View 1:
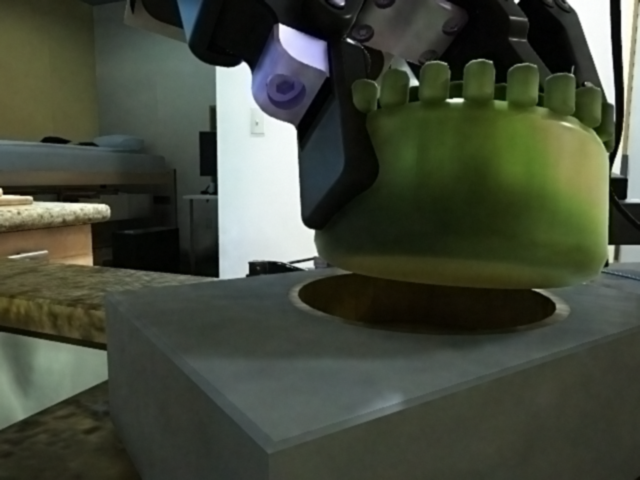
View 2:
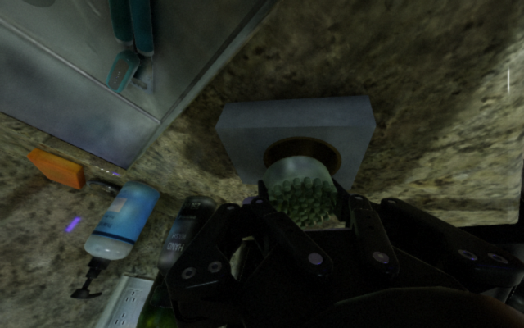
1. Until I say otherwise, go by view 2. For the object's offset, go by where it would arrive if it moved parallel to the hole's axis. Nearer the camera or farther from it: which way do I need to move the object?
Nearer the camera.
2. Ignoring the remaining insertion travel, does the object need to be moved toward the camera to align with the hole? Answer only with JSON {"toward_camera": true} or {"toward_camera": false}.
{"toward_camera": true}
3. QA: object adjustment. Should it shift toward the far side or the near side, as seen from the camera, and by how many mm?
Near side, 14.3 mm
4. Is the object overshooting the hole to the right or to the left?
left
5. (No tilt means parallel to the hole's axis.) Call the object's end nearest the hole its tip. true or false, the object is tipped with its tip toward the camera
false
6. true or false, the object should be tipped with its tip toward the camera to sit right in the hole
true
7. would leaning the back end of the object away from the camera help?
yes
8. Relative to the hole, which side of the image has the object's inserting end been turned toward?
Left
